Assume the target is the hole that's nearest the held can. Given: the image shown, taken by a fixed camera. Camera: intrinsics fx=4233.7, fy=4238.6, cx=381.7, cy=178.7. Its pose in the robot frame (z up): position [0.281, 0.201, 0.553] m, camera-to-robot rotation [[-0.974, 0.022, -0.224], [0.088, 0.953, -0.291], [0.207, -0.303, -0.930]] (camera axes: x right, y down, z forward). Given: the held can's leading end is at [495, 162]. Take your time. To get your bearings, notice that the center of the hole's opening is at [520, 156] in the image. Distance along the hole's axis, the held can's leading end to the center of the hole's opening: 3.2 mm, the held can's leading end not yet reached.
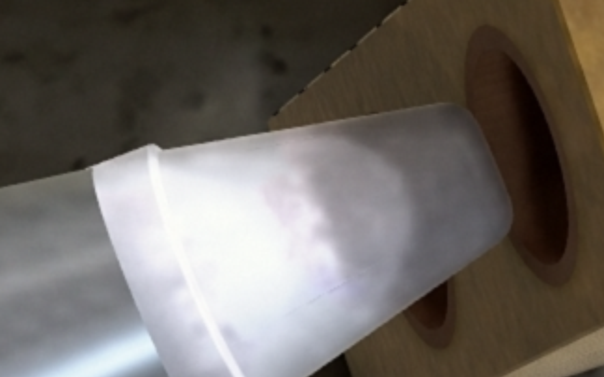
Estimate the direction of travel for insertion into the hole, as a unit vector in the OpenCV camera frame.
[0.91, -0.28, 0.29]

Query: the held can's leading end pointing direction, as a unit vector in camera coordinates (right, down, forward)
[0.92, -0.38, -0.04]

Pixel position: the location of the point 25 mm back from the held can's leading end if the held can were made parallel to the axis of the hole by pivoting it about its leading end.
[307, 220]

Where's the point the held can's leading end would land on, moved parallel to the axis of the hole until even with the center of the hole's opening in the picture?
[519, 155]

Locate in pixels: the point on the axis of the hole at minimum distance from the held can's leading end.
[496, 163]

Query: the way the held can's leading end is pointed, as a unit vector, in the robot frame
[-0.90, -0.27, 0.34]

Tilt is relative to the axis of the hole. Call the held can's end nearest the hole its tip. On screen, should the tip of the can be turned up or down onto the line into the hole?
down

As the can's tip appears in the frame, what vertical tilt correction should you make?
Tip tilted down

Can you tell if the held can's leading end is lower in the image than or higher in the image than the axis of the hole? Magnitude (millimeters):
higher, 0.1 mm

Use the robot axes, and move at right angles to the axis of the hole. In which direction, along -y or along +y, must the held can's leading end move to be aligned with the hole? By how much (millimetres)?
+y, 0.2 mm

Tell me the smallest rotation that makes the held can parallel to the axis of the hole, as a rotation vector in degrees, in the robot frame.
[5, -19, -1]

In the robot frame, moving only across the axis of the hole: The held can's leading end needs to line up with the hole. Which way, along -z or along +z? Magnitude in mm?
+z, 0.4 mm

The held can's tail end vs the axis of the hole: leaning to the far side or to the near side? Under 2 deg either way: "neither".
far side

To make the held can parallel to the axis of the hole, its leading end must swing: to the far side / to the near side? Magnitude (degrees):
far side, 19 deg
